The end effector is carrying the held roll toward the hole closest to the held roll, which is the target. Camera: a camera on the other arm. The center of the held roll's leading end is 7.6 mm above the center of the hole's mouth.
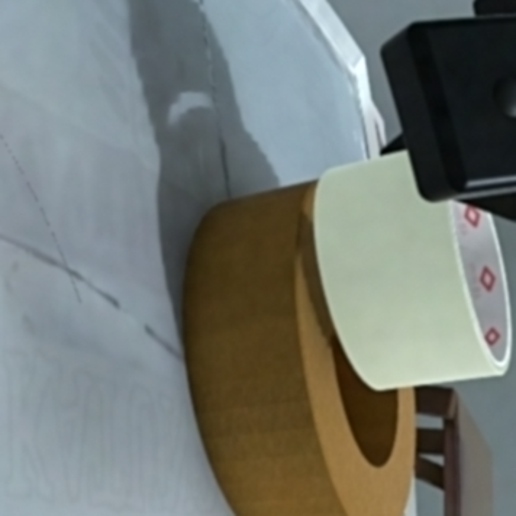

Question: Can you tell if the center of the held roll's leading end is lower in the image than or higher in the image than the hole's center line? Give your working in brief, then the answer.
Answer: Leading end at (360, 278), hole at (367, 358)
Gap along the axis ≈ 7.6 mm
Pushed straight in, it lands at (341, 281)
Its miss has a component of 79.9 px toward the top of the picture
Scale that way ≈ 2.59 px/mm
Offset = 79.9 / 2.59 = 30.8 mm
=> higher
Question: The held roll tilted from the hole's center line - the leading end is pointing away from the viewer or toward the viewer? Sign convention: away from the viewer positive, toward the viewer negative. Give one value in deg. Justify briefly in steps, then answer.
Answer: If it were straight, the held roll would be seen about 74° from end-on
It's seen about 72° from end-on
Its tail end leans 74 - 72 = 2° toward the viewer, so its leading end points away from the viewer
=> 2
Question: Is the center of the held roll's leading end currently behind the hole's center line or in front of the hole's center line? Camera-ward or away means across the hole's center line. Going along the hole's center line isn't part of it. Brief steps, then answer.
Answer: Leading end at (360, 278), hole at (367, 358)
Gap along the axis ≈ 7.6 mm
Pushed straight in, it lands at (341, 281)
Its miss has a component of 11.3 px toward the viewer
Scale that way ≈ 0.73 px/mm
Offset = 11.3 / 0.73 = 15.5 mm
=> in front
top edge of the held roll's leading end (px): (335, 169)
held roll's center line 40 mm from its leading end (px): (461, 260)
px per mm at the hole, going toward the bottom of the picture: 2.5
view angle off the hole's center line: 74 deg
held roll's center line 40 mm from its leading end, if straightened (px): (462, 262)
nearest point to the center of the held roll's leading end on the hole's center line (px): (385, 356)
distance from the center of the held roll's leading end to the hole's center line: 34.5 mm
